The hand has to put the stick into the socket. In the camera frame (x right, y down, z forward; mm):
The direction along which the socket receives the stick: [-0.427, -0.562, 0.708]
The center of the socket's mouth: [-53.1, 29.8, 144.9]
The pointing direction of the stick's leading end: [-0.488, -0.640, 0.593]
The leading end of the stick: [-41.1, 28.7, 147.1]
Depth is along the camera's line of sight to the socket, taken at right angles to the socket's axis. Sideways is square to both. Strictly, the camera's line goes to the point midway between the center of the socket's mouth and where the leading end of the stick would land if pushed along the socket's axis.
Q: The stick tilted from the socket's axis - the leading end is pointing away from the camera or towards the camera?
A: towards
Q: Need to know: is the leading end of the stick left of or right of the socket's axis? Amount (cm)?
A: right, 1.2 cm
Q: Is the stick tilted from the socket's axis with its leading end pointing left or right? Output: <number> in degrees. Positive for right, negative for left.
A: -4
